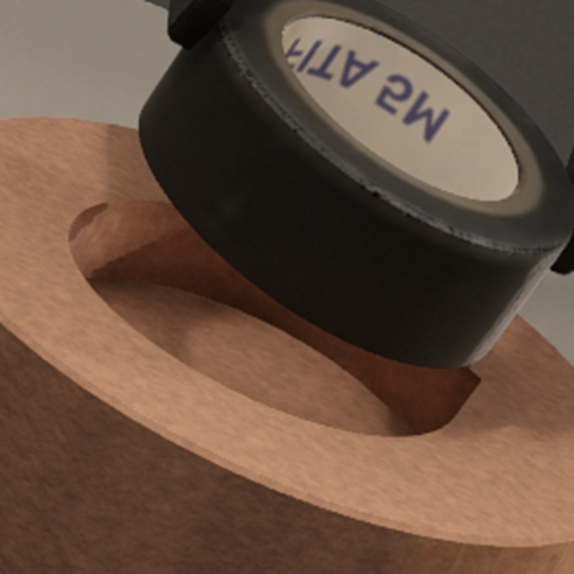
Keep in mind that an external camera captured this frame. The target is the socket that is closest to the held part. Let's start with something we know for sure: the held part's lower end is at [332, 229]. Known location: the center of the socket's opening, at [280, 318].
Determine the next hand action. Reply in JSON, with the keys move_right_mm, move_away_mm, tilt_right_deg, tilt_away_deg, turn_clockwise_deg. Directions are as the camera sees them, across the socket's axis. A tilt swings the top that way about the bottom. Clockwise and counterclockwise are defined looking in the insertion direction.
{"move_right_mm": -0.8, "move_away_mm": -2.8, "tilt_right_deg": -9, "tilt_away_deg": 3, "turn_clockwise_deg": 0}
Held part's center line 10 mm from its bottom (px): [378, 163]
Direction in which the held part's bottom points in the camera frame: [-0.53, 0.74, 0.42]
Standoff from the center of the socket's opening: 11.7 mm
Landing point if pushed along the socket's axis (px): [290, 314]
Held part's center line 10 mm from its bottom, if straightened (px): [368, 155]
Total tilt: 9.2 degrees
